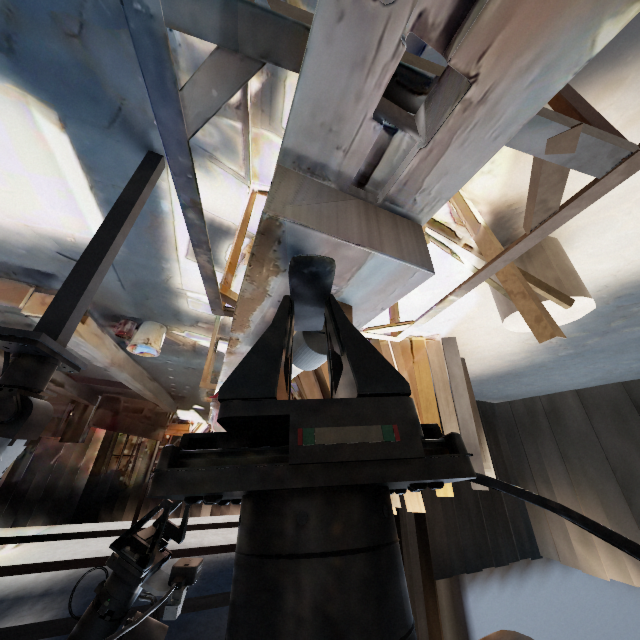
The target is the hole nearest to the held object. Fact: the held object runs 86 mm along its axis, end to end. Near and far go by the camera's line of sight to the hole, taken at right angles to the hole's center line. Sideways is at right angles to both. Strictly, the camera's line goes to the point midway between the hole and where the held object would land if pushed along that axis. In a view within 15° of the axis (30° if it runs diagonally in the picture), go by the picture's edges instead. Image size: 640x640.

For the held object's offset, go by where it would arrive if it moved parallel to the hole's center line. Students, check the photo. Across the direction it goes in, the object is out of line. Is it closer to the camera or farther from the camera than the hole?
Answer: Closer
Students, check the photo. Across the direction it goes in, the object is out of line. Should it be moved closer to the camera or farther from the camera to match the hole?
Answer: Farther
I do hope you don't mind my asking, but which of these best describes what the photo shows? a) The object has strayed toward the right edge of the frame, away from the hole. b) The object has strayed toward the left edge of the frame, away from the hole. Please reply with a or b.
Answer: b
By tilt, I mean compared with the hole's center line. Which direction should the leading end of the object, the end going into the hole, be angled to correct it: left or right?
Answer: left
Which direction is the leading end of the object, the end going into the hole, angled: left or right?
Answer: right
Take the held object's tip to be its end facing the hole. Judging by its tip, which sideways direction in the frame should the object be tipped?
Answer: Left
